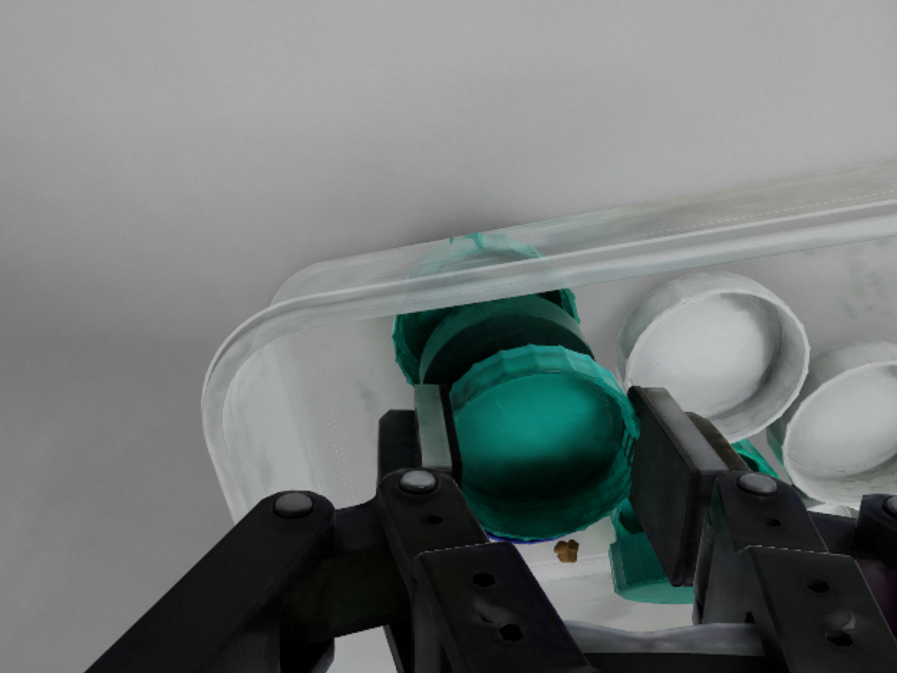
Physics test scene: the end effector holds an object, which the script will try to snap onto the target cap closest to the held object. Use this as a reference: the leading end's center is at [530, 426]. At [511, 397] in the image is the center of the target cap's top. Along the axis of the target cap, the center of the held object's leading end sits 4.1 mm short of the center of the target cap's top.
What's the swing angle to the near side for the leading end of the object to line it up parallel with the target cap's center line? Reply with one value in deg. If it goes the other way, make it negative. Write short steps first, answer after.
Leading end at [530, 426]
10 mm back along its center line: [538, 454]
If it were straight, that would be at [538, 454]
The difference has a component of 0.4 px to the far side
At about 4.22 px/mm, that's 0.4 / 4.22 = 0.1 mm
Its tail end leans asin(0.1 / 10) = 1° that way, so its leading end points to the near side
Answer: -1
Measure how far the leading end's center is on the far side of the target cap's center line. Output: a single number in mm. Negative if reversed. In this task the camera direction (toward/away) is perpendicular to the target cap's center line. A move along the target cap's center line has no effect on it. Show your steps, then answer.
Leading end at [530, 426], target cap at [511, 397]
Gap along the axis ≈ 4.1 mm
Pushed straight on, it lands at [528, 416]
Its miss has a component of 22.9 px to the far side
Scale that way ≈ 4.07 px/mm
Offset = 22.9 / 4.07 = 5.6 mm
Answer: 5.6
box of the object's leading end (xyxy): [435, 341, 628, 502]
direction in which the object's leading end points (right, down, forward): [0.01, -0.47, 0.88]
